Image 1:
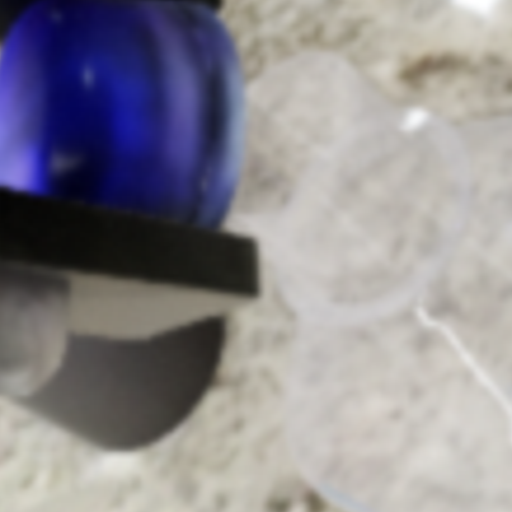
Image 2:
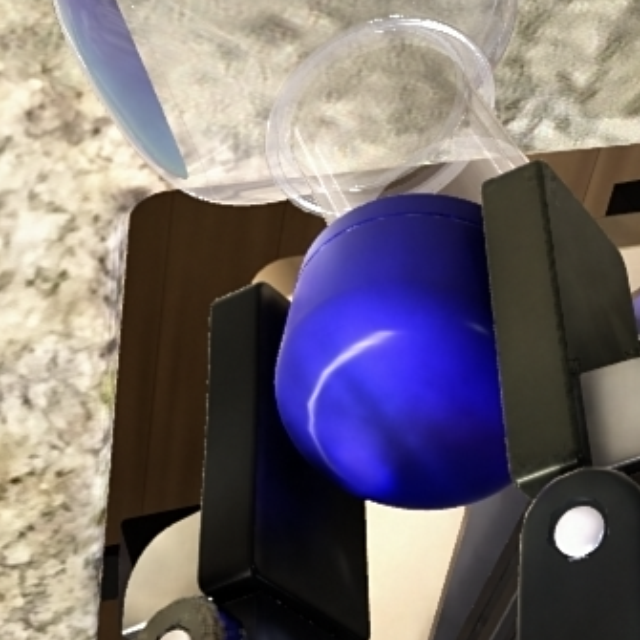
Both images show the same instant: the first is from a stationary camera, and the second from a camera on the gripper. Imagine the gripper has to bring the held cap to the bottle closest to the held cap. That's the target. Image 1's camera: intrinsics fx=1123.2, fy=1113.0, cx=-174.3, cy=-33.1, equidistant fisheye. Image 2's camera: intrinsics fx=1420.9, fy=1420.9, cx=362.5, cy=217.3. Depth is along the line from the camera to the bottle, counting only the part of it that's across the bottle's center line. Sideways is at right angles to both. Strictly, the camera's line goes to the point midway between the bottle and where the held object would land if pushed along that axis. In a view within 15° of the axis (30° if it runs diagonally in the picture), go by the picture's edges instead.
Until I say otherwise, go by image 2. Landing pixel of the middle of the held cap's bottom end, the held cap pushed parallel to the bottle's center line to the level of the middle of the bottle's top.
(390, 234)
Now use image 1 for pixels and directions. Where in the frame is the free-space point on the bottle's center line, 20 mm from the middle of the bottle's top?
(172, 50)
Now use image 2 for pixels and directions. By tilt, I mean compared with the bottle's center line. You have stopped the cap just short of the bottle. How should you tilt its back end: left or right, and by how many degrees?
Right, 22.2°
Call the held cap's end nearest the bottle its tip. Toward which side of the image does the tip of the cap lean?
Right
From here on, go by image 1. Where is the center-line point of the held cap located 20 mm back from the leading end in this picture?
(19, 122)
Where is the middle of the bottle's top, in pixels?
(278, 137)
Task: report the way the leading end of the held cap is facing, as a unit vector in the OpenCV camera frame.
[0.98, 0.11, 0.14]
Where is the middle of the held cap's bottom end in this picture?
(181, 134)
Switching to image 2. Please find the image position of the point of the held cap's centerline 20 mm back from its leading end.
(409, 422)
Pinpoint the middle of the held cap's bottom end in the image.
(430, 305)
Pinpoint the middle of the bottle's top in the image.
(444, 221)
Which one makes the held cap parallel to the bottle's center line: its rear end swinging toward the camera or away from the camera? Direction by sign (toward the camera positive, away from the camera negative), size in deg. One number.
-19.4
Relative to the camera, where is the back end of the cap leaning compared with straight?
Toward the camera
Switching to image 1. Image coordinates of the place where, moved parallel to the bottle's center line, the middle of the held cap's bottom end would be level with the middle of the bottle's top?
(248, 186)
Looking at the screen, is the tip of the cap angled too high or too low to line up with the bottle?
Too high
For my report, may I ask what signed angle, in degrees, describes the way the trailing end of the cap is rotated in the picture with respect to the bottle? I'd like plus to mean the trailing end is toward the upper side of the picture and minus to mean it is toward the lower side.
-29.1°
